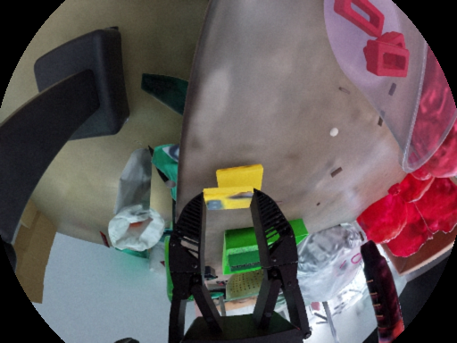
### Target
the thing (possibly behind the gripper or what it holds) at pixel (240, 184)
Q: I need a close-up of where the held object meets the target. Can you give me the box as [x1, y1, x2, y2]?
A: [120, 120, 270, 270]
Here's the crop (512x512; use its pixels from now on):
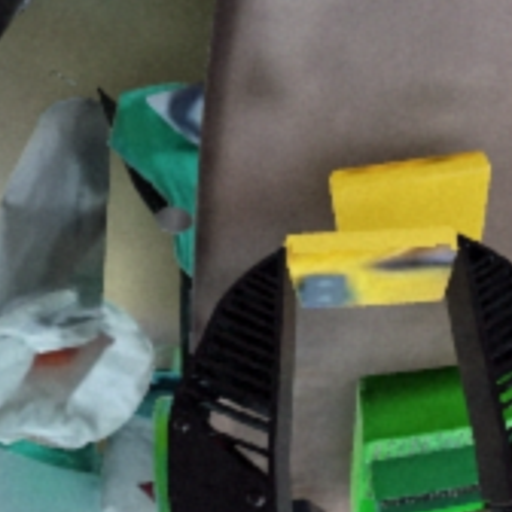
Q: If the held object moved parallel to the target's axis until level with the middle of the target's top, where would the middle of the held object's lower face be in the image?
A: (366, 236)
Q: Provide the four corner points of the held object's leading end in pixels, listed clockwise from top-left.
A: (284, 232), (455, 223), (440, 279), (299, 287)
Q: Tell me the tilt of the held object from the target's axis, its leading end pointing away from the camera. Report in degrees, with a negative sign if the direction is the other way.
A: -9
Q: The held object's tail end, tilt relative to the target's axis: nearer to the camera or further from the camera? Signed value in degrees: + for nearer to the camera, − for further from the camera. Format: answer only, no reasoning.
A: -9
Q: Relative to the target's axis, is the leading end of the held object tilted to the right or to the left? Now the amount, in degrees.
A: Right, 6 deg
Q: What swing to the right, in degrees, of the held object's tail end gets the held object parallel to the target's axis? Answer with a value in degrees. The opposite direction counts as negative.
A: 6
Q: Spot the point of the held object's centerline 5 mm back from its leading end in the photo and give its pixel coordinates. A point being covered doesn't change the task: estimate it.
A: (371, 276)
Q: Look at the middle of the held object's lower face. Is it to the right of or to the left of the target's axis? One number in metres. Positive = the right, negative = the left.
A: -0.013
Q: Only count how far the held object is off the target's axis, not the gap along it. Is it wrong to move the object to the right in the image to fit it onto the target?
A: No
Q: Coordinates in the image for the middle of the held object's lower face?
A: (370, 258)
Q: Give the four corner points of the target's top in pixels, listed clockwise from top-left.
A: (330, 189), (493, 166), (481, 245), (343, 266)
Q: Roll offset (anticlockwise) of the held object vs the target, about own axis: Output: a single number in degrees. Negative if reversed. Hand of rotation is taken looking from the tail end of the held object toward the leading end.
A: -2
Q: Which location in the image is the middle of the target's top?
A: (413, 220)
